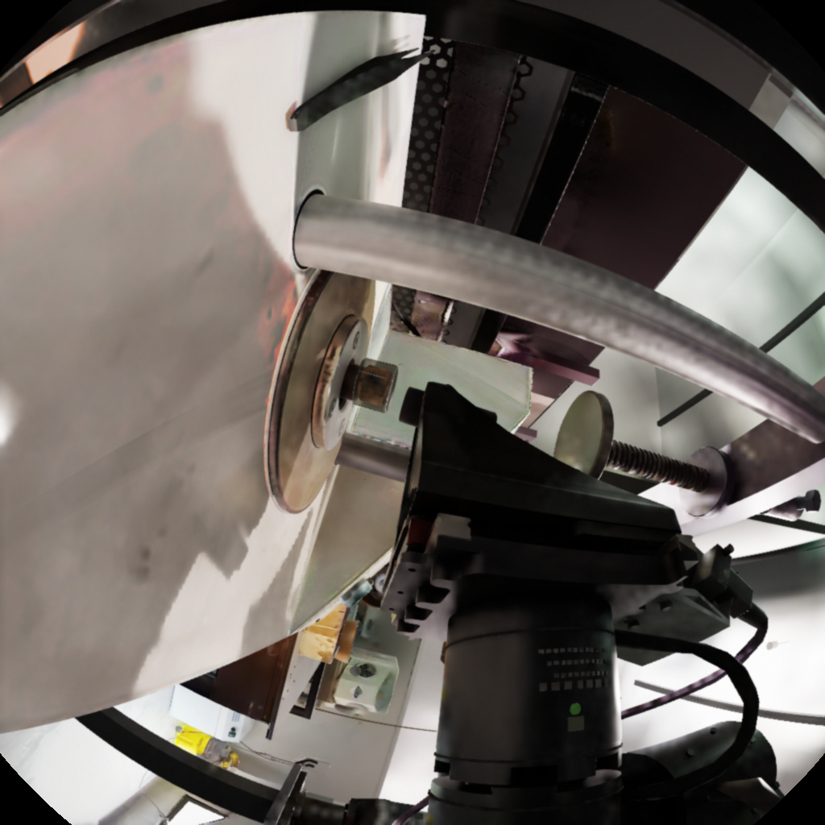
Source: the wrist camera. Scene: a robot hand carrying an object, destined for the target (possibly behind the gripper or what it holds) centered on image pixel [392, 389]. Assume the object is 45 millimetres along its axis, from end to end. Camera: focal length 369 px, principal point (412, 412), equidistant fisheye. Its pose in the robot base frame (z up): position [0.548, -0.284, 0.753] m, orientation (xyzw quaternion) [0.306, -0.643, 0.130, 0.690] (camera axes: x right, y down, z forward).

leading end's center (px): (403, 404)
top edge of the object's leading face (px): (408, 386)
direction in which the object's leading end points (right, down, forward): [-0.96, -0.29, 0.04]
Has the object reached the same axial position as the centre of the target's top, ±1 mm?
no
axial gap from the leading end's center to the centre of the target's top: 7.3 mm
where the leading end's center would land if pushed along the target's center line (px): (389, 400)
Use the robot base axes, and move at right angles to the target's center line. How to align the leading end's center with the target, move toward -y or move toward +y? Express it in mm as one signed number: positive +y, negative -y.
-6.4
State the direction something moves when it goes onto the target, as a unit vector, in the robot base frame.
[0.00, 0.00, -1.00]
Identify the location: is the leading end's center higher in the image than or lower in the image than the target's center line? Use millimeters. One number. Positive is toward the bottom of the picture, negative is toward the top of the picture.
5.4
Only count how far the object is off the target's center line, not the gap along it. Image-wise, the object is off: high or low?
Low
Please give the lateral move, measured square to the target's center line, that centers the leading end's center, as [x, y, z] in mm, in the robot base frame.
[0.6, -6.4, 0.0]
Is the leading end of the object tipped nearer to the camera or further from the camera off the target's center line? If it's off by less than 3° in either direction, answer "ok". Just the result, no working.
ok
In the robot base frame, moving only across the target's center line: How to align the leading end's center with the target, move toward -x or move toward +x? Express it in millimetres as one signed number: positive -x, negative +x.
-0.6
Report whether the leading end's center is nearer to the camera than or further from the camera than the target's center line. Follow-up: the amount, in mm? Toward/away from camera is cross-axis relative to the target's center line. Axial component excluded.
Hard to tell from this view: probably between 12.0 mm nearer and 12.0 mm further. I'd look again from closer, or from another side.
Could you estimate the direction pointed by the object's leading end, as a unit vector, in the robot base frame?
[0.00, -0.04, -1.00]
